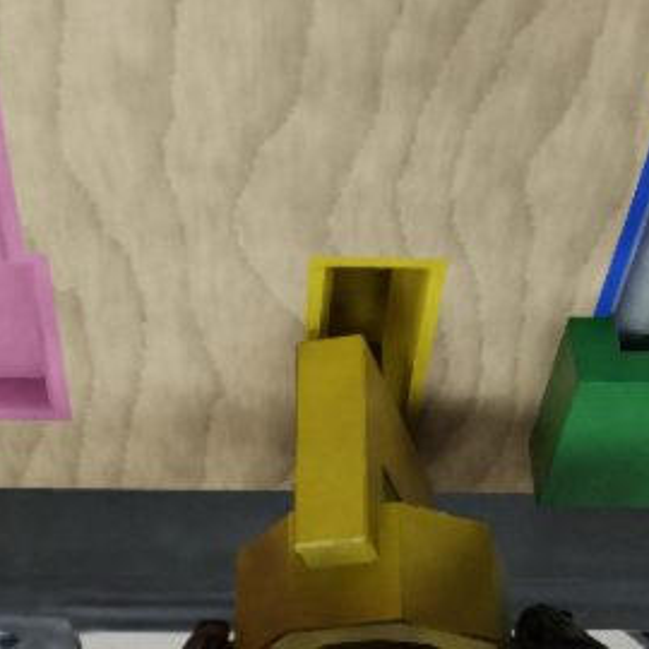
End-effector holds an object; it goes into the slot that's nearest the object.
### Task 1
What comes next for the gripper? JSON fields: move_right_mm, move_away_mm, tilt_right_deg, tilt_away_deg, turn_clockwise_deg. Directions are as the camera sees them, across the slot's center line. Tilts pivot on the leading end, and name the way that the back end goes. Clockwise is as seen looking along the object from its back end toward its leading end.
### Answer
{"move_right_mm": -0.5, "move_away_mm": -6.0, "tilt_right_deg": 1, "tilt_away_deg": -2, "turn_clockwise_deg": 18}

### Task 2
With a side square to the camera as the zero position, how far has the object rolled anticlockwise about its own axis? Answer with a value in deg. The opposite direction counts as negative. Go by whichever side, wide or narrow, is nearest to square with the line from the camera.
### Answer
13
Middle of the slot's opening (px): (363, 376)
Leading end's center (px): (370, 419)
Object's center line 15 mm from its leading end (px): (373, 549)
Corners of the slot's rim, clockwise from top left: (329, 268), (427, 270), (391, 465), (310, 464)
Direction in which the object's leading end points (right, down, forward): [0.00, -0.80, 0.60]
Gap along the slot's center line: 1.8 mm
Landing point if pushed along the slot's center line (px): (369, 405)
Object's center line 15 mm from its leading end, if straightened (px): (375, 546)
